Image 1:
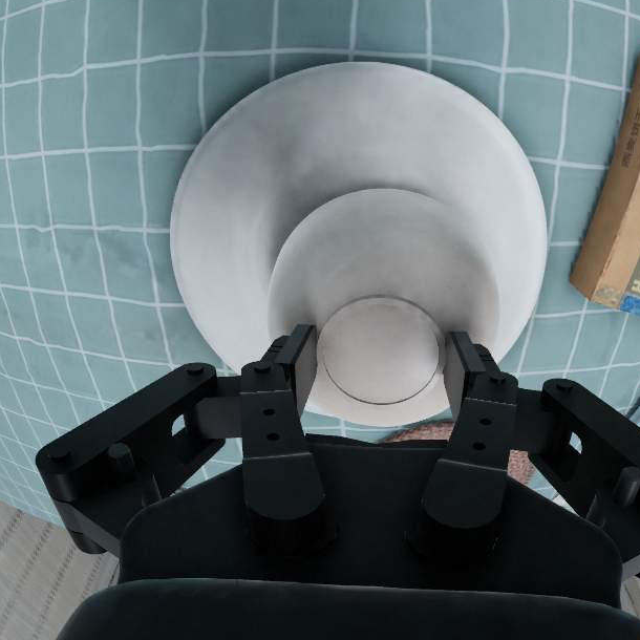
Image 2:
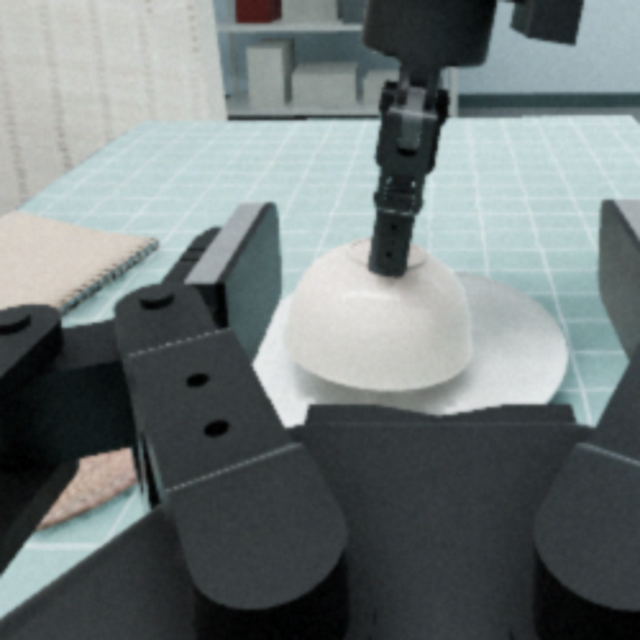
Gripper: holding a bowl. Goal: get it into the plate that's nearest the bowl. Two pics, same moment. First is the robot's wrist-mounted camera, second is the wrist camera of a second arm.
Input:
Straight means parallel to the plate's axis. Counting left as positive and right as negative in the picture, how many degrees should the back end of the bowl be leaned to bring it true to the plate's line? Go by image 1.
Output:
-4°

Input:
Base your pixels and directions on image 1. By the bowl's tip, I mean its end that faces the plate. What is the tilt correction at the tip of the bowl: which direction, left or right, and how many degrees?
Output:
Left, 4°

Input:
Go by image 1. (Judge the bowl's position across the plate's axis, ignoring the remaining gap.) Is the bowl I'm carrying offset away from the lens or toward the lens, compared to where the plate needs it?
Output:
It's offset away from the lens.

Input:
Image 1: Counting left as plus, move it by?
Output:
10.3 mm

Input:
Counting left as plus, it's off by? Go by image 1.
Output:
-10.3 mm

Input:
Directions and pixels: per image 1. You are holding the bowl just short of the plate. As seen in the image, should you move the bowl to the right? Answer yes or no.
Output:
No

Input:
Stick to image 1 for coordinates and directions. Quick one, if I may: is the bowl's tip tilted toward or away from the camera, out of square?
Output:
Away

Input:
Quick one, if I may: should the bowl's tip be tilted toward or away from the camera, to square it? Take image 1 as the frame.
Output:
Toward

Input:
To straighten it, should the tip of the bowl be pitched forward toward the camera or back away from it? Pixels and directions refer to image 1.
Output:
The tip should be pitched forward toward the camera.
